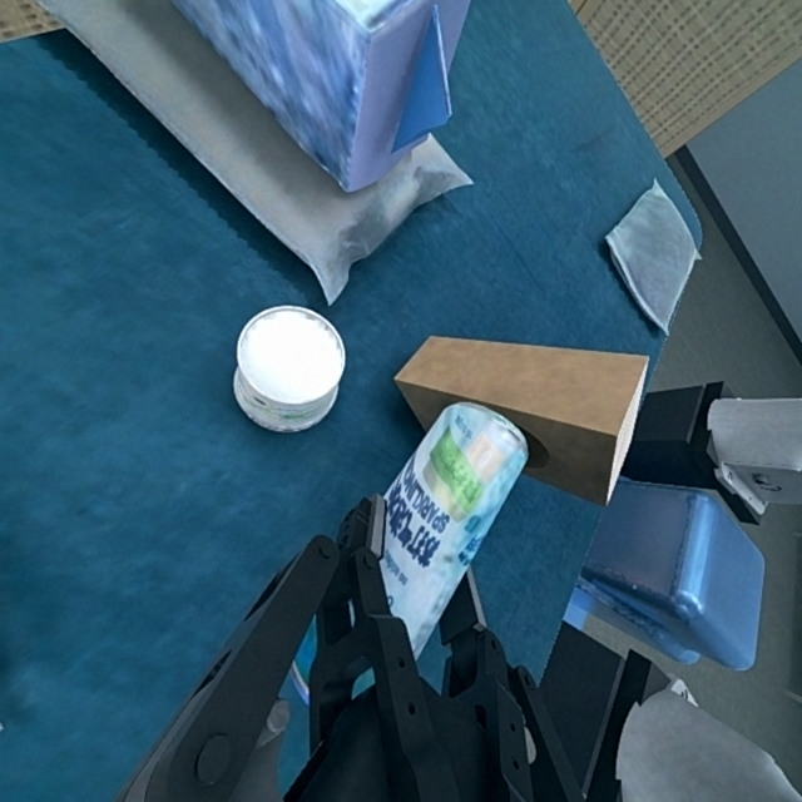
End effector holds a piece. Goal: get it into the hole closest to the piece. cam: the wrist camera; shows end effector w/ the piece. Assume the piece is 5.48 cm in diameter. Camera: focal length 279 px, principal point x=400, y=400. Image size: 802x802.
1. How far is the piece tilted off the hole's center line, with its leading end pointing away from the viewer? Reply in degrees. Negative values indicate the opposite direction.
-5.6

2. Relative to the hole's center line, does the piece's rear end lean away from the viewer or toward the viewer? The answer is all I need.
away

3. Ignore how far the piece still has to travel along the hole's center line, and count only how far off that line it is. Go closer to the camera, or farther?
Farther.

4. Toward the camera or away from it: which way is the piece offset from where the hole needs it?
Toward

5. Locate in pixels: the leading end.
x=487, y=426

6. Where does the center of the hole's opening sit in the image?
x=507, y=443

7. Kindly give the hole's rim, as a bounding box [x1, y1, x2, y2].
[471, 416, 550, 468]

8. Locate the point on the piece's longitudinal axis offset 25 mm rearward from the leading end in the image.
x=466, y=460

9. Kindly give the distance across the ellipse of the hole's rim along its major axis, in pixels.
87

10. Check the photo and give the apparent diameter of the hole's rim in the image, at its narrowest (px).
36

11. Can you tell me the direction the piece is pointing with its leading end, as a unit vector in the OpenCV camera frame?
[0.58, -0.77, 0.28]

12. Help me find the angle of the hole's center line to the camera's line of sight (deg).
63.6

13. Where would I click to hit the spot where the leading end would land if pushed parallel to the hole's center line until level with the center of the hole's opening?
x=496, y=412

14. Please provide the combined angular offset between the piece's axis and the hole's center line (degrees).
5.6
